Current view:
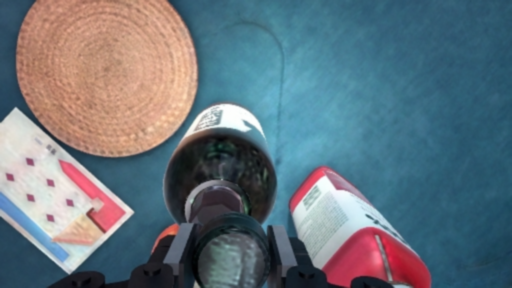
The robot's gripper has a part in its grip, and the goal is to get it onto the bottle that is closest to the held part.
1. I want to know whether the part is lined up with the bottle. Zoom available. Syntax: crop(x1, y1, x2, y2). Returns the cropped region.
crop(150, 118, 320, 288)
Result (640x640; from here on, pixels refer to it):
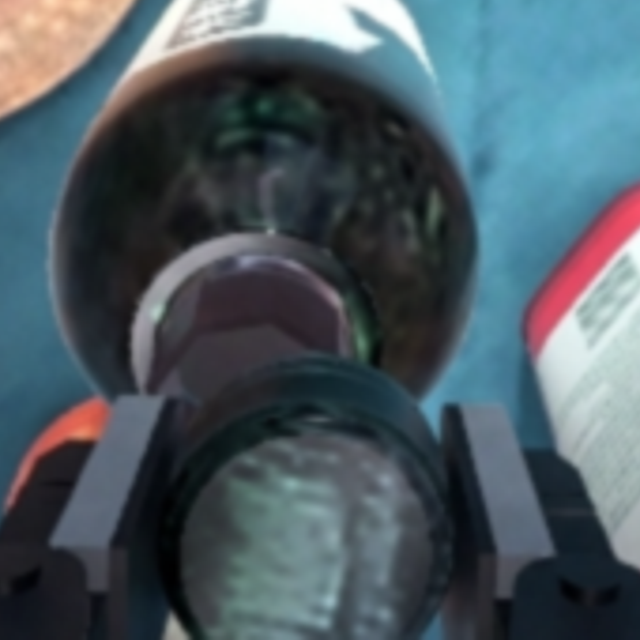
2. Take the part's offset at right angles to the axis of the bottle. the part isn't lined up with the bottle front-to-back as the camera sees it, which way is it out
back, away from the camera
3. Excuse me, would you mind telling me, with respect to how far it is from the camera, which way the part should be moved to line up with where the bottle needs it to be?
Nearer the camera
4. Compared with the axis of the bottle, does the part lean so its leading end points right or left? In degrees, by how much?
1° right
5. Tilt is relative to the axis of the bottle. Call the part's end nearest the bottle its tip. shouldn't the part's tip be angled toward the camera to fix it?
yes
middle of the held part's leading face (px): x=309, y=481
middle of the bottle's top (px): x=249, y=409
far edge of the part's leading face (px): x=300, y=608
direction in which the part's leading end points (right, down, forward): [-0.05, -0.10, 0.99]
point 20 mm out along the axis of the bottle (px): x=238, y=499
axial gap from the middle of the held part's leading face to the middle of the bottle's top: 8.3 mm
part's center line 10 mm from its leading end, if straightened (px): x=308, y=529
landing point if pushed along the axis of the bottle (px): x=310, y=445
